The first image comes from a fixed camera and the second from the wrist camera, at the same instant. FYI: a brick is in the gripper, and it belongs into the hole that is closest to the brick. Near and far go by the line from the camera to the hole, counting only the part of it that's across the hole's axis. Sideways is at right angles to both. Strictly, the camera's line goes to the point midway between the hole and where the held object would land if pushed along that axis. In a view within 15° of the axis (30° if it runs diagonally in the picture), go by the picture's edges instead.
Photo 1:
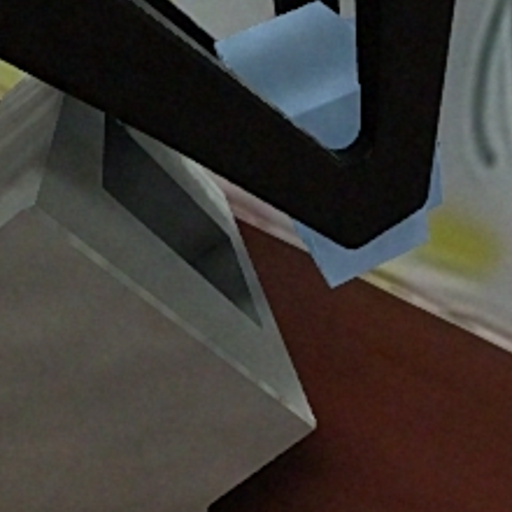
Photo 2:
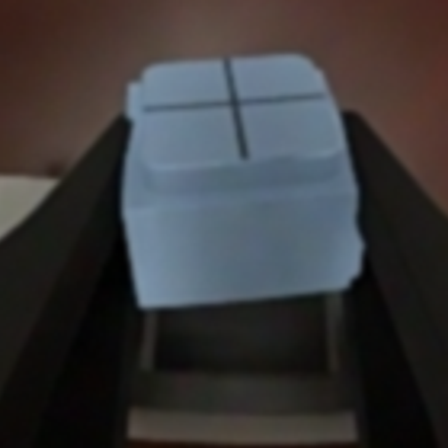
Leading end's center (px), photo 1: [273, 168]
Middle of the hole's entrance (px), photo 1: [183, 218]
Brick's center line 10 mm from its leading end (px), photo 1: [327, 144]
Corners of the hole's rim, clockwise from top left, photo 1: [104, 109], [229, 236], [264, 331], [102, 187]
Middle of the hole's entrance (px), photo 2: [240, 288]
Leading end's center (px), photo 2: [238, 227]
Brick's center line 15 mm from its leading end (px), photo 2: [235, 153]
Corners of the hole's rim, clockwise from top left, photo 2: [156, 211], [328, 213], [338, 372], [139, 369]
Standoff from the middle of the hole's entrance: 17 mm
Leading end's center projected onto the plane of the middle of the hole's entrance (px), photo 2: [239, 274]
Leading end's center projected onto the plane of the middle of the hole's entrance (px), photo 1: [195, 229]

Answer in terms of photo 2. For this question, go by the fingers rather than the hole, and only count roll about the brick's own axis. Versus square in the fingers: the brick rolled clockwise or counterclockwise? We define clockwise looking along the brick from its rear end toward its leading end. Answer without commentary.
Counterclockwise

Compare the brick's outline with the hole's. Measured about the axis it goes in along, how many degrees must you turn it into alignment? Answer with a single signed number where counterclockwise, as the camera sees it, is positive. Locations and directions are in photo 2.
-8 degrees

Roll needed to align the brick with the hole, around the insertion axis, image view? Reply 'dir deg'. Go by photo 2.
cw 8

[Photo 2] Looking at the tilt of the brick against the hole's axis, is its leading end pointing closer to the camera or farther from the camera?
Closer

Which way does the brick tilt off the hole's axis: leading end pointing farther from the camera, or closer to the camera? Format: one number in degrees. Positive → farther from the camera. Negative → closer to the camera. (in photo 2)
-15

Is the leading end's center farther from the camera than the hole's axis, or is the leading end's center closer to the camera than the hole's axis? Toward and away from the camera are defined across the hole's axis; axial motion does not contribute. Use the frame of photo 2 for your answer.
Farther

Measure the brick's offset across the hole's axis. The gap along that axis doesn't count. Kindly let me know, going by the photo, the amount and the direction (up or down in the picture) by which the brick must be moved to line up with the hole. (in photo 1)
Up, 2 mm

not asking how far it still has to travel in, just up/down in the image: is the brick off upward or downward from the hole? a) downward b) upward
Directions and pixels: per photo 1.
a
